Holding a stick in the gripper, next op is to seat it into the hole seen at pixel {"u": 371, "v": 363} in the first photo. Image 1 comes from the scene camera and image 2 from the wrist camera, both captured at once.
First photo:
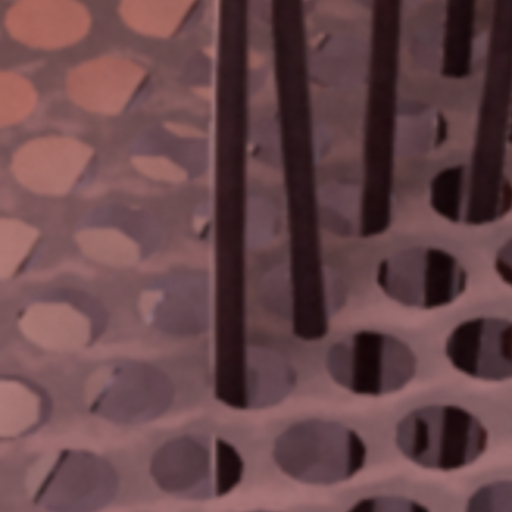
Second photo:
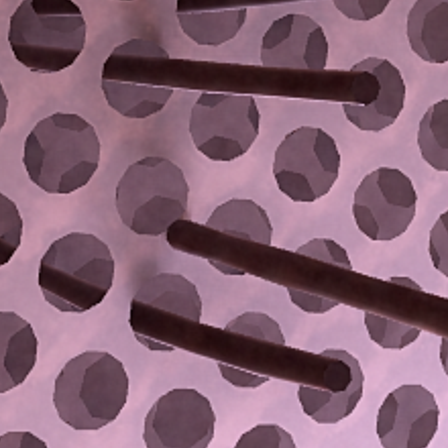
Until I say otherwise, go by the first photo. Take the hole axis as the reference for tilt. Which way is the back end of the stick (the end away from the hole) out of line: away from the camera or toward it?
Away from the camera

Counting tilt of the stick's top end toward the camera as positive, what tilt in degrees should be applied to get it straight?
5°

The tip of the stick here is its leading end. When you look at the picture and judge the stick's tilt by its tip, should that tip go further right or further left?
The tip should go further left.

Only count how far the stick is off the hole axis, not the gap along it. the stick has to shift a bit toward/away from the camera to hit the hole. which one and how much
toward, 4 mm

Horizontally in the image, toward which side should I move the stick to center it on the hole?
The right.

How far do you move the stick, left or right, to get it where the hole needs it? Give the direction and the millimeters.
5 mm right
